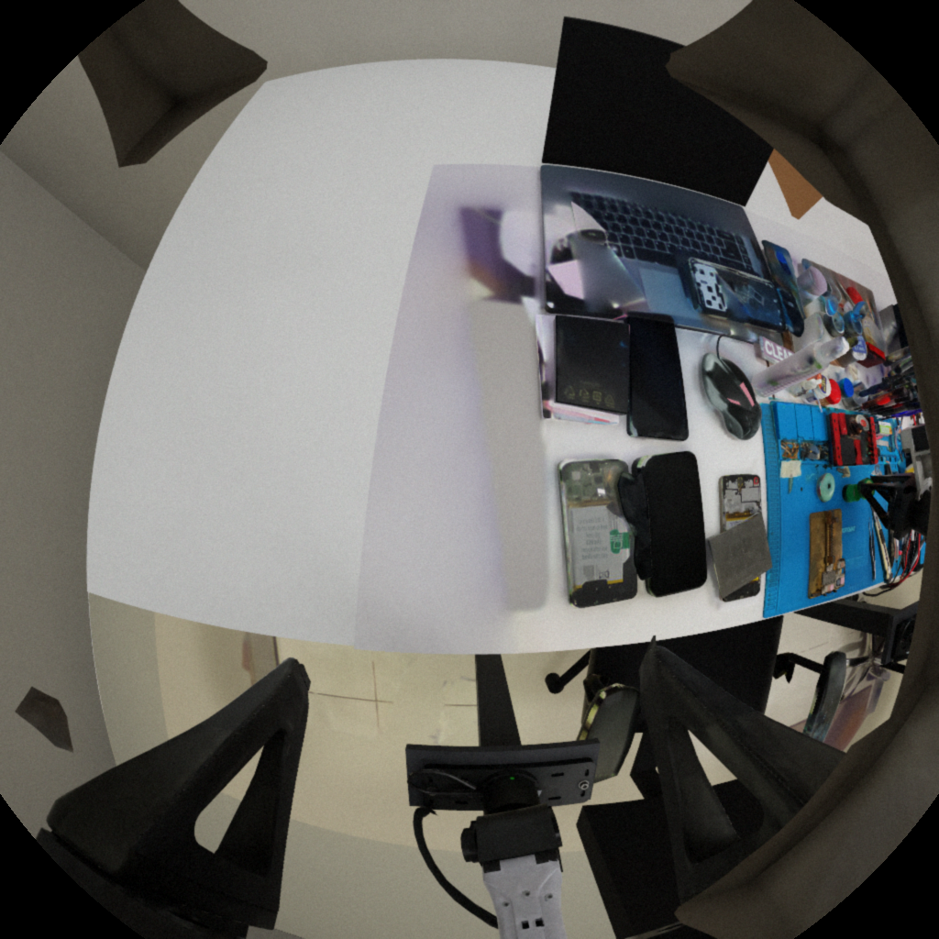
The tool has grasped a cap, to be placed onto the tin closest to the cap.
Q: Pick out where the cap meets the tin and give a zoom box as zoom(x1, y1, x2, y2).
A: zoom(810, 440, 910, 540)
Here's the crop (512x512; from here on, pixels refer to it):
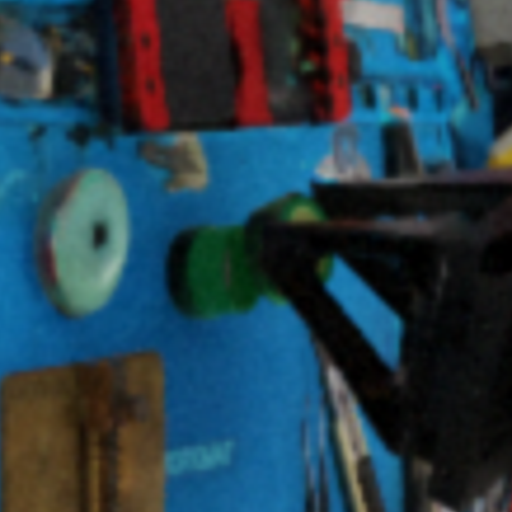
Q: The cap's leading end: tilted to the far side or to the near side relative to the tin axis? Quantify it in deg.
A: Far side, 3°
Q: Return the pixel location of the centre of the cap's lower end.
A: (271,256)
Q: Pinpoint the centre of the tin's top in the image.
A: (242,268)
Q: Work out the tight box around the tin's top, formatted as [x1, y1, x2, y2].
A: [221, 223, 263, 313]
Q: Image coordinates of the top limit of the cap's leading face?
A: (260,207)
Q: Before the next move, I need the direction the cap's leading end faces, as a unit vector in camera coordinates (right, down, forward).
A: [0.06, 0.33, 0.94]
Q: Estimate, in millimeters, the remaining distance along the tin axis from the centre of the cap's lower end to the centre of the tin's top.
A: 10.1 mm
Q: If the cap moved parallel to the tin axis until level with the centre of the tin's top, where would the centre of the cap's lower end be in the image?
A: (247,258)
